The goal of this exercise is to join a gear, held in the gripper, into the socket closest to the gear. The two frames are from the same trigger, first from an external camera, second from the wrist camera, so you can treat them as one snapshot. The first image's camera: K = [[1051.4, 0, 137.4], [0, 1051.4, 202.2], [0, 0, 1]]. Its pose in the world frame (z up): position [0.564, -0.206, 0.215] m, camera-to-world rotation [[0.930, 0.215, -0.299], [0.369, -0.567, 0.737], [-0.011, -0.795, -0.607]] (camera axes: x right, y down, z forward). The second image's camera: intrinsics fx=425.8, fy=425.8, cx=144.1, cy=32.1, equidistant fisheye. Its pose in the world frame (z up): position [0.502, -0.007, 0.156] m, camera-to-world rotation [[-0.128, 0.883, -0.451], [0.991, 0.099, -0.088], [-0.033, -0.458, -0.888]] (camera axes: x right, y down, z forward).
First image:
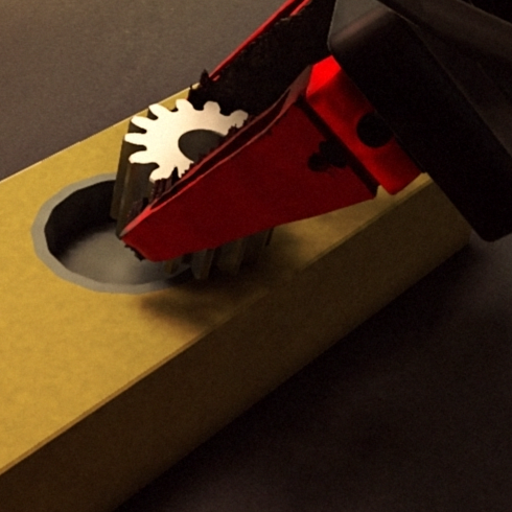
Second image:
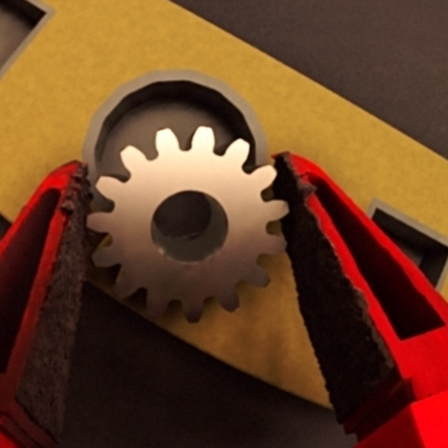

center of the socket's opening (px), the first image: (128, 228)
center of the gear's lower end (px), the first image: (189, 224)
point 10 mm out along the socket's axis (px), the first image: (128, 198)
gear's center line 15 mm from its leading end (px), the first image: (200, 179)
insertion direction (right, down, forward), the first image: [0.01, 0.79, 0.61]
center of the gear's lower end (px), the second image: (182, 213)
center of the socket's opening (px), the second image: (175, 155)
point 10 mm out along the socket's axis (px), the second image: (177, 148)
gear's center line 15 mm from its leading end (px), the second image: (186, 221)
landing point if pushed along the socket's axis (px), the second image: (181, 214)
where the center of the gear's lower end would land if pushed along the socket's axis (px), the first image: (189, 234)

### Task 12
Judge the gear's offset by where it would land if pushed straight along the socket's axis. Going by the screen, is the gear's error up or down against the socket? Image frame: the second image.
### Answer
The error is down on the screen.

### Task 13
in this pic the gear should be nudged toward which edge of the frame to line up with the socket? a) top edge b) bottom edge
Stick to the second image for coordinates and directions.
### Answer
a

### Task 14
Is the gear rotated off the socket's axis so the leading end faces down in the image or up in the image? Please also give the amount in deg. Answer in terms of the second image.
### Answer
9.5 deg up

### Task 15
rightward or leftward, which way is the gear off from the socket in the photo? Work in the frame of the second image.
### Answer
rightward

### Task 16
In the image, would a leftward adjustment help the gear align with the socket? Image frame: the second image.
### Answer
Yes

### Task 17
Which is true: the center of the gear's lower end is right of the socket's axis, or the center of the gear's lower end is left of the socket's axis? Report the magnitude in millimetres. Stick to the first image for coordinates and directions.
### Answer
16.1 mm right

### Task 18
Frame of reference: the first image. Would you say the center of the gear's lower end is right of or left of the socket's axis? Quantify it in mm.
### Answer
16.1 mm right

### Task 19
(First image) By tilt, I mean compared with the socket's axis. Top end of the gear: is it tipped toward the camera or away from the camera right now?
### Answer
toward

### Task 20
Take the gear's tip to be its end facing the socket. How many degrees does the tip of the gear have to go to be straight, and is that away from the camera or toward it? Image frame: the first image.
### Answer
2.0°, toward the camera

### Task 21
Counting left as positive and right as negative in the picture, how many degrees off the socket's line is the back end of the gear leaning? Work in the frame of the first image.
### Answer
-9.3°
